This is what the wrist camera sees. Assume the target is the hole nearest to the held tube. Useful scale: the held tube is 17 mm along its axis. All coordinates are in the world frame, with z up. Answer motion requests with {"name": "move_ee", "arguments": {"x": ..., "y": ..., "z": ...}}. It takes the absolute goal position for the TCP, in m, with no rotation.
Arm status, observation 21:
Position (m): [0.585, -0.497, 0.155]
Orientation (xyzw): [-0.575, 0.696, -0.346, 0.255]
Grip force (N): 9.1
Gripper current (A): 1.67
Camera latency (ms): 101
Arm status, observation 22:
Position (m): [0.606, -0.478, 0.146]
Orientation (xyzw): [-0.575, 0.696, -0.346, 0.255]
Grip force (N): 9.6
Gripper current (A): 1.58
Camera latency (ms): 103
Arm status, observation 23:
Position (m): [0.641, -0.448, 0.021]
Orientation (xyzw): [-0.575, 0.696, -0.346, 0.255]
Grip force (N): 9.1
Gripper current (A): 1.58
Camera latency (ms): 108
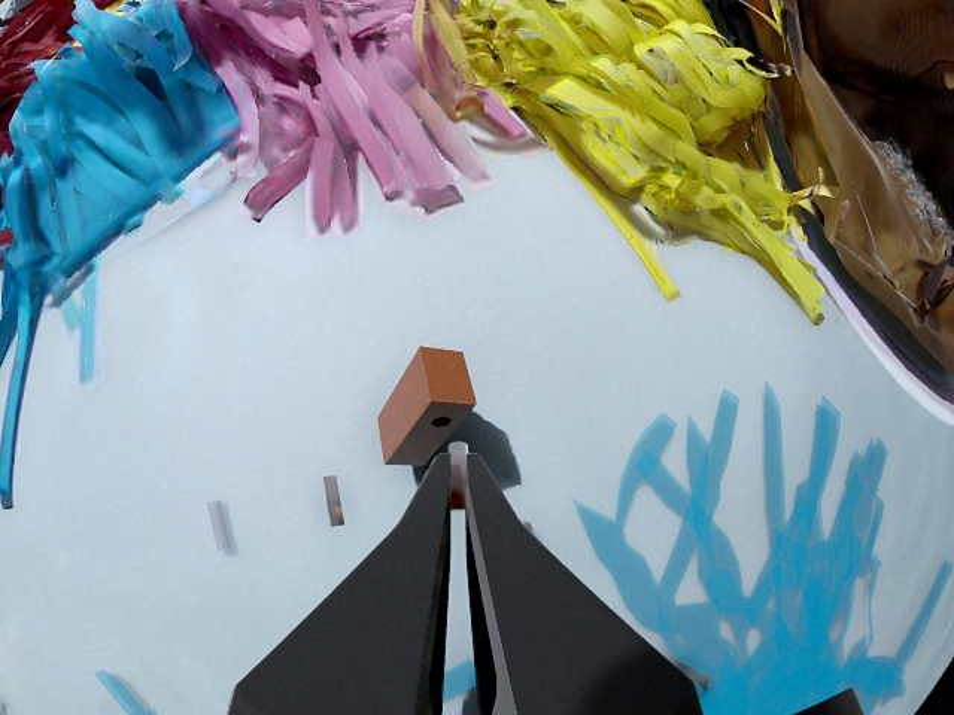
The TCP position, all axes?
[0.641, -0.448, 0.021]
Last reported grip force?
9.1 N
